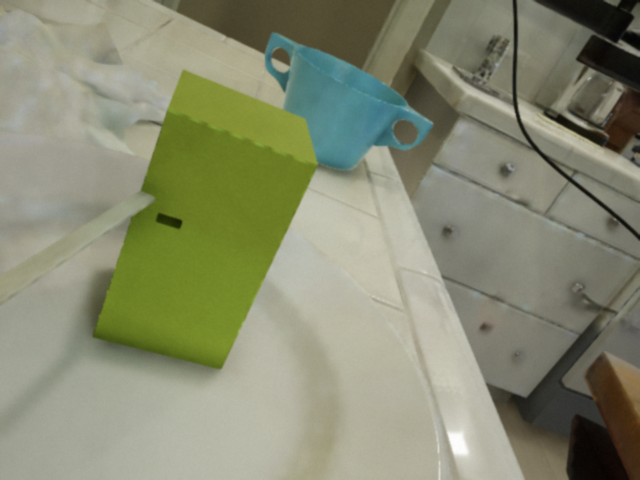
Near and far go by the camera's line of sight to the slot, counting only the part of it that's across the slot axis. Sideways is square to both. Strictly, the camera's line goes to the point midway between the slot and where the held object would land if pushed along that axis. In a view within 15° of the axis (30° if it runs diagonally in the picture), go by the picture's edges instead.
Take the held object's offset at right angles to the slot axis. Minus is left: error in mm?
-7 mm
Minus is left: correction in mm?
7 mm
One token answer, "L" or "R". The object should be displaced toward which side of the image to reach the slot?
R
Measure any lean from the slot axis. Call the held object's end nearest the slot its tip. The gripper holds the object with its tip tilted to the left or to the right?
The tip is tilted to the right.
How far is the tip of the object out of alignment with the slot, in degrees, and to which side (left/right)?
19 degrees, right
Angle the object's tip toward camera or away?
toward
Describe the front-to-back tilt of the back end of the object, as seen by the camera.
Leaning toward the camera
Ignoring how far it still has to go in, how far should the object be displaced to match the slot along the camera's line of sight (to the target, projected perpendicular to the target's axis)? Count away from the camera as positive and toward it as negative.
+6 mm
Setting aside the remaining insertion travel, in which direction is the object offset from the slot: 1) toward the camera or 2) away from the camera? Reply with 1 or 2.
1
